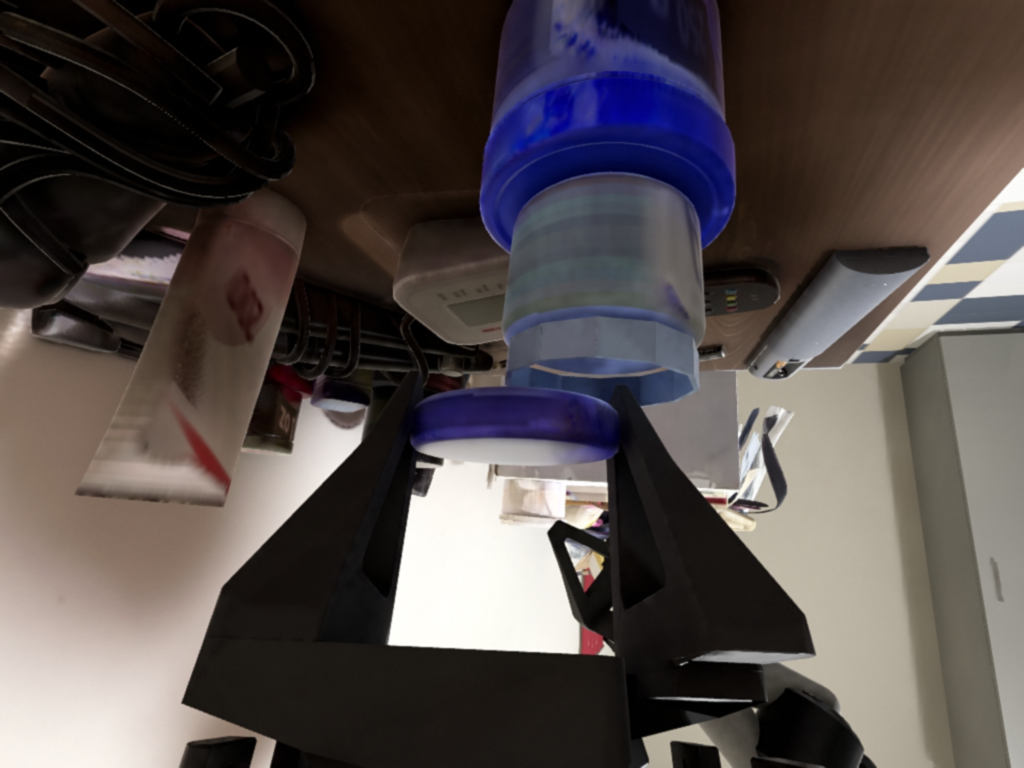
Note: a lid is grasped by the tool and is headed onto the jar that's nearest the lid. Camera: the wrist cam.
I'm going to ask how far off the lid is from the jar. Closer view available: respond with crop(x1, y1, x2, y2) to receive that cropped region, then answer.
crop(210, 130, 790, 710)
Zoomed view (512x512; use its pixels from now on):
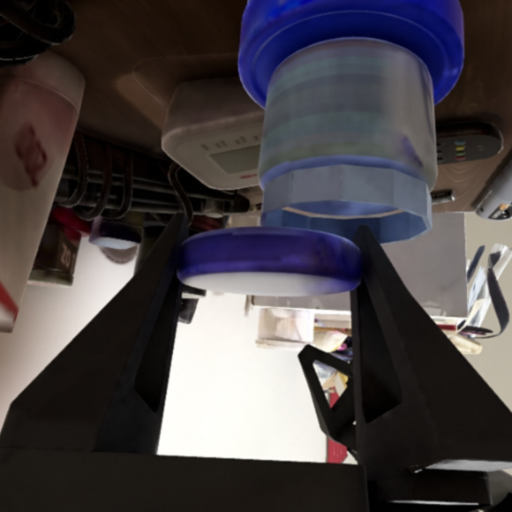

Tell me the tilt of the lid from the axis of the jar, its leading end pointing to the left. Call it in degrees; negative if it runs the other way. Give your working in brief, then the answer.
Leading end at [271, 247]
10 mm back along its center line: [270, 277]
If it were straight, that would be at [269, 277]
The difference has a component of 1.1 px to the right
At about 3.02 px/mm, that's 1.1 / 3.02 = 0.4 mm
Its rear end leans asin(0.4 / 10) = 2° that way, so its leading end points to the left
Answer: 2

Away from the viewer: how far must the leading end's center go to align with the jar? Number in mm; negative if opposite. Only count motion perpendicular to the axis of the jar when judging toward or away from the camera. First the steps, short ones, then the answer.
Leading end at [271, 247], jar at [342, 227]
Gap along the axis ≈ 6.6 mm
Pushed straight on, it lands at [273, 228]
Its miss has a component of 5.4 px away from the viewer
Scale that way ≈ 0.78 px/mm
Offset = 5.4 / 0.78 = 6.9 mm
Answer: -6.9
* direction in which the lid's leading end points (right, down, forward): [0.05, -0.96, 0.28]
